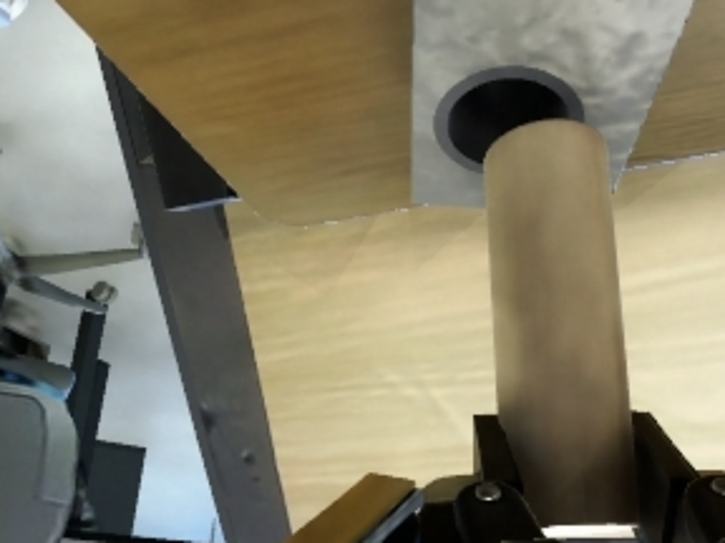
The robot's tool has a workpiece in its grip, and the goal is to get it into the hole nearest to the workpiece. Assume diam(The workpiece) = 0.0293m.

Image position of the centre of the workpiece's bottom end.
[544, 156]
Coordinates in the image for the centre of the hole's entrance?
[508, 126]
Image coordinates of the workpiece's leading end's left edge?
[483, 163]
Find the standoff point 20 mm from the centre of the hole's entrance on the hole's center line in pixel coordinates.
[507, 193]
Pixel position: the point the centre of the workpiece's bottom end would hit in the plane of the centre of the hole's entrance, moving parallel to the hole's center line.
[544, 113]
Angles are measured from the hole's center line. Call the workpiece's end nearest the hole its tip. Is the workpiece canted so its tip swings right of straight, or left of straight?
Left
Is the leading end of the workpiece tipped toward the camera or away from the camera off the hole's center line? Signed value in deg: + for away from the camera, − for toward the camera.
-7
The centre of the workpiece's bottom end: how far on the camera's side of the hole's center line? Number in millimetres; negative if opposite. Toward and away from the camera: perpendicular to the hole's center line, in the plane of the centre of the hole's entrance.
3.8
